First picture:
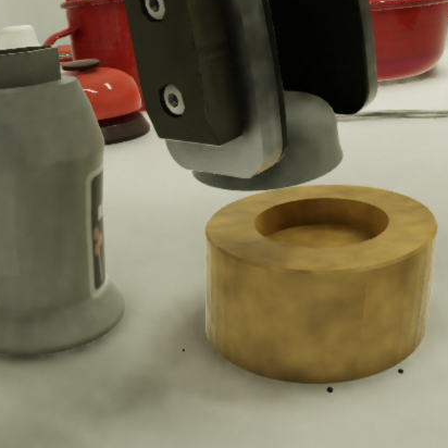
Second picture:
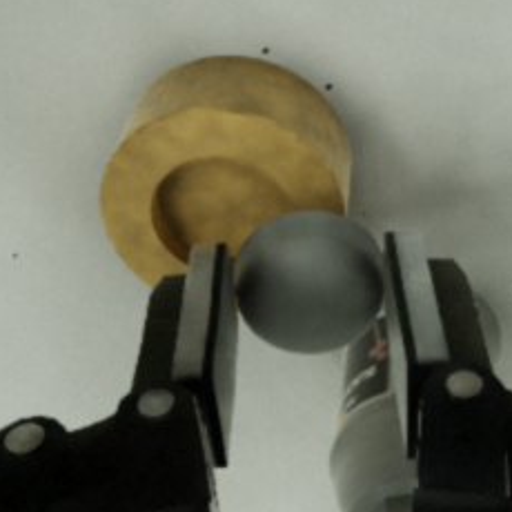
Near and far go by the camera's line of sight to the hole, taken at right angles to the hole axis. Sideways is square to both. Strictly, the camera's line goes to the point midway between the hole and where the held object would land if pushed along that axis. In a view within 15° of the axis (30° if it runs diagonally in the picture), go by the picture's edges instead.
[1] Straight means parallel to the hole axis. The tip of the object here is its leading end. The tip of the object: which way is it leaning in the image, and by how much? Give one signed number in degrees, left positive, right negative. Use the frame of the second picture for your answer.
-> 6°
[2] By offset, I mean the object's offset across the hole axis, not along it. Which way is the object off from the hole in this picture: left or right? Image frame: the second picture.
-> right
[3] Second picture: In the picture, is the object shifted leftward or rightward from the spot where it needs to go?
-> It's shifted rightward.
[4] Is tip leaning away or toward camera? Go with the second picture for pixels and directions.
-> away
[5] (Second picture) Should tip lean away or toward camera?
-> toward
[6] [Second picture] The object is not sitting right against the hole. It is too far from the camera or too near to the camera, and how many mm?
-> Too near to the camera, by 4 mm.
